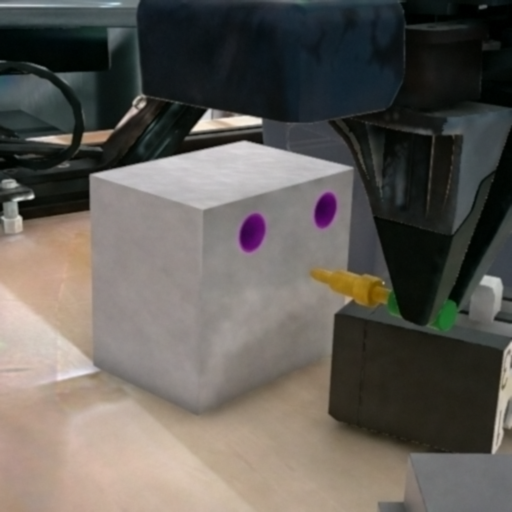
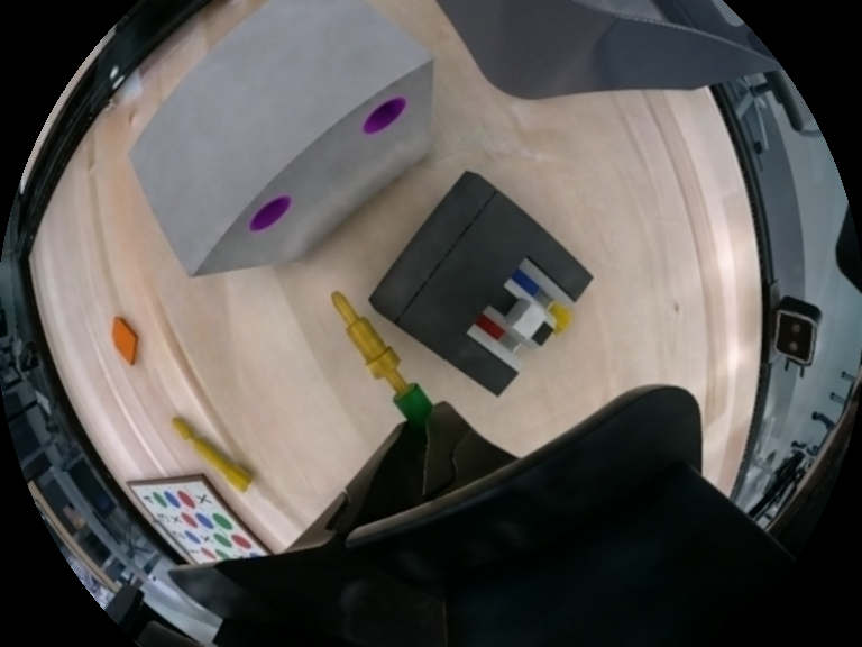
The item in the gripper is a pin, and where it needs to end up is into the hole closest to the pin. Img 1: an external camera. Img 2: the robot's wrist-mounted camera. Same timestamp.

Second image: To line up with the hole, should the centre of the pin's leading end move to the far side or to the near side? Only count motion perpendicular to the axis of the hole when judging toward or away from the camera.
Near side
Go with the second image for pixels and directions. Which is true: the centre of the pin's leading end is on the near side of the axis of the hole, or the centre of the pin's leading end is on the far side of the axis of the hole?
Far side
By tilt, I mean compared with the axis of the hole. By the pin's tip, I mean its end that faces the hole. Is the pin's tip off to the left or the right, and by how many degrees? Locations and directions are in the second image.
The right, 5.1°
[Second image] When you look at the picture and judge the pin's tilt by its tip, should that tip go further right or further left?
The tip should go further left.
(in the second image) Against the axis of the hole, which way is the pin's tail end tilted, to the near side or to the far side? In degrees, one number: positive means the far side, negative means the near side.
-1.1
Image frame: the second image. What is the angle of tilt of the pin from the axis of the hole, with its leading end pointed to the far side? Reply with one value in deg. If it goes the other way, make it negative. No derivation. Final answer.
1.1
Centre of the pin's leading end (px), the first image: x=311, y=272
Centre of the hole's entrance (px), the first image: x=252, y=233
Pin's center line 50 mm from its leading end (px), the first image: x=432, y=310
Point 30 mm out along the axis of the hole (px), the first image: x=319, y=254
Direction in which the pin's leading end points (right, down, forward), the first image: [-0.69, -0.22, 0.69]
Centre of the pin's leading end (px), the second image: x=333, y=292
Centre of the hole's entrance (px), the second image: x=270, y=214
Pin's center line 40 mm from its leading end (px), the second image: x=411, y=401
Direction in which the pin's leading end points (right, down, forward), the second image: [-0.55, -0.82, -0.16]
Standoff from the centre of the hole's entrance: 28.6 mm
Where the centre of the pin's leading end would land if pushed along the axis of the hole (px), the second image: x=277, y=220
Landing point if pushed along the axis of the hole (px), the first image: x=248, y=251
